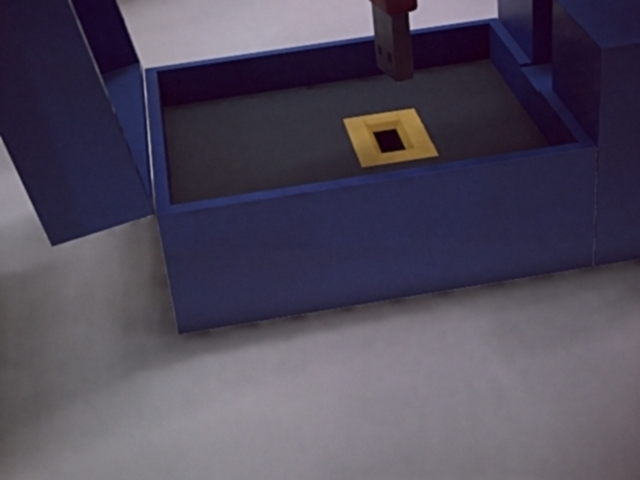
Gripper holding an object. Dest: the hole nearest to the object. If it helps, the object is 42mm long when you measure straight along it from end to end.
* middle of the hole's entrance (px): [389, 136]
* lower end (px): [395, 72]
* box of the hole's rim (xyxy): [367, 120, 411, 152]
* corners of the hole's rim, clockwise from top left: [367, 125], [398, 120], [411, 147], [379, 152]
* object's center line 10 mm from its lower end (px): [391, 31]
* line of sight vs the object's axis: 67 deg
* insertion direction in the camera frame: [0.09, 0.85, 0.52]
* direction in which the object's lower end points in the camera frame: [0.11, 0.85, 0.51]
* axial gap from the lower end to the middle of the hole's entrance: 15.8 mm
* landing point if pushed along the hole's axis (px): [399, 134]
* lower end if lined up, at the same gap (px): [384, 74]
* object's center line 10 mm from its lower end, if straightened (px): [392, 31]
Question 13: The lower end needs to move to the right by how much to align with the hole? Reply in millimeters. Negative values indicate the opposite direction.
-2.4
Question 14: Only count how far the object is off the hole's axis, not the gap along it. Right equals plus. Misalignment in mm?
2.4 mm
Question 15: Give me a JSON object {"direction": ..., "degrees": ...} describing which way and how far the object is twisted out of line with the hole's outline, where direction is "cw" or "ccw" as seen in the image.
{"direction": "ccw", "degrees": 12}
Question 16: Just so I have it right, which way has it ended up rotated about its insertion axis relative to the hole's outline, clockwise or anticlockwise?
Anticlockwise
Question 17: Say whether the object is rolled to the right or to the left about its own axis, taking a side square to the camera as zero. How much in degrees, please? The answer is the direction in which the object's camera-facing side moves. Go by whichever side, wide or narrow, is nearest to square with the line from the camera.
22 deg right
